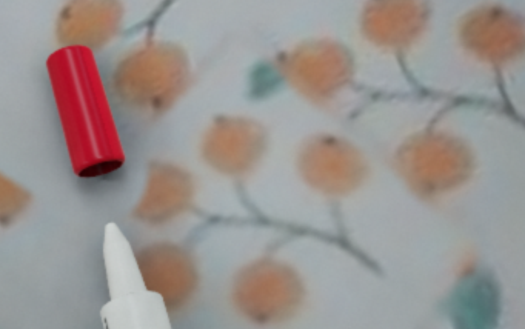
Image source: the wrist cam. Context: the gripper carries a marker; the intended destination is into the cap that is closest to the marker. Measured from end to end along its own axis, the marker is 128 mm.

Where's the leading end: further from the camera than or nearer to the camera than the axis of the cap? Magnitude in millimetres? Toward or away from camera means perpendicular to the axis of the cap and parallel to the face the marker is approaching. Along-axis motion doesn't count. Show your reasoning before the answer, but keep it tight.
Leading end at (110, 224), cap at (100, 169)
Gap along the axis ≈ 17.9 mm
Pushed straight in, it lands at (94, 168)
Its miss has a component of 2.3 px nearer to the camera
Scale that way ≈ 0.9 px/mm
Offset = 2.3 / 0.9 = 2.6 mm
So: nearer, 2.6 mm
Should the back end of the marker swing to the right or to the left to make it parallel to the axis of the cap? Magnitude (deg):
right, 1 degree
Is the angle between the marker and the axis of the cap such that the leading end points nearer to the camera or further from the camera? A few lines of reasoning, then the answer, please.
If it were straight, the marker would be seen about 79° from end-on
It's seen about 63° from end-on
Its back end leans 79 - 63 = 16° nearer to the camera, so its leading end points further from the camera
So: further
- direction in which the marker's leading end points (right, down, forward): [-0.24, -0.87, 0.44]
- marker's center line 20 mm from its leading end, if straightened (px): (128, 289)
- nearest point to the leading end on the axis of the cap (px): (116, 224)
